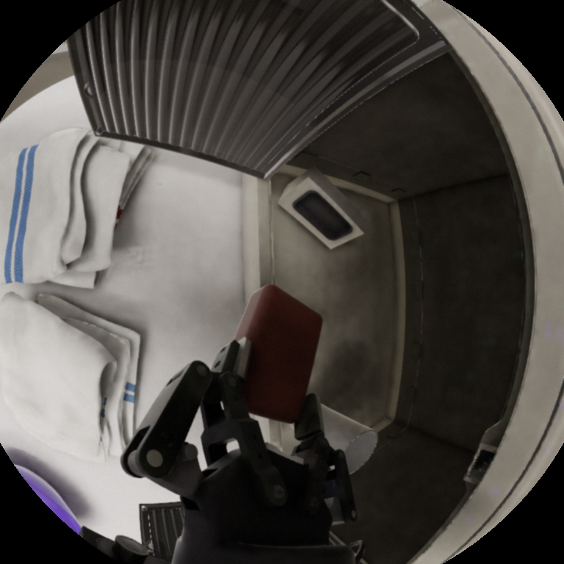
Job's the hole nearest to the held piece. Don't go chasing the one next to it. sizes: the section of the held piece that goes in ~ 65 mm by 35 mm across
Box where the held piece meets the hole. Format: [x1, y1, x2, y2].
[180, 110, 530, 460]
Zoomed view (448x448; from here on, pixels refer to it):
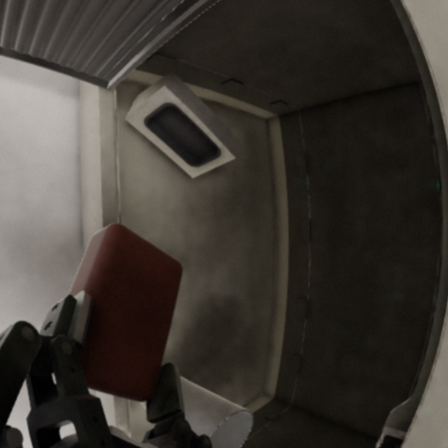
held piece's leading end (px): [139, 247]
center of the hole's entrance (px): [183, 137]
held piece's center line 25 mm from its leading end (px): [130, 279]
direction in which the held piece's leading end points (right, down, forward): [0.27, -0.80, 0.54]
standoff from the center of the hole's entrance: 114 mm
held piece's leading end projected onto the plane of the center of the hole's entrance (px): [177, 140]
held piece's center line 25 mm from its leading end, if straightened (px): [128, 279]
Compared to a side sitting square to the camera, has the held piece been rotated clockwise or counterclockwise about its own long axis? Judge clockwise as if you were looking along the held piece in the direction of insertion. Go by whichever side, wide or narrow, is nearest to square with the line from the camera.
clockwise
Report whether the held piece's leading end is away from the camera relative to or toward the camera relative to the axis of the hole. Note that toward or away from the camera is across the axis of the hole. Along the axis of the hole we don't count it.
away
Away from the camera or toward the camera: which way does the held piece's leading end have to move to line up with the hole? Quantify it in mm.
6 mm toward
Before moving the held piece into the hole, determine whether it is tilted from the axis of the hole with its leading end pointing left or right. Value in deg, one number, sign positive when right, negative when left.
-3
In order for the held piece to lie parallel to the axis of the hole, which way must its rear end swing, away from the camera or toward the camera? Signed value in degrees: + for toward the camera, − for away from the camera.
-3
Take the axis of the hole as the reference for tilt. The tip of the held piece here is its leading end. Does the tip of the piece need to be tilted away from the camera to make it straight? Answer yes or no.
no
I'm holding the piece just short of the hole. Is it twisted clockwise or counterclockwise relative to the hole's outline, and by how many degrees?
Counterclockwise, 2 degrees.
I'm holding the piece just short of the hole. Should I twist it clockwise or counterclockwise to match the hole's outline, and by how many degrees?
Clockwise, 2 degrees.
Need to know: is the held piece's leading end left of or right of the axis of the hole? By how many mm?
4 mm left
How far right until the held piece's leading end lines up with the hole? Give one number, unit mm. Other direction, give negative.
4
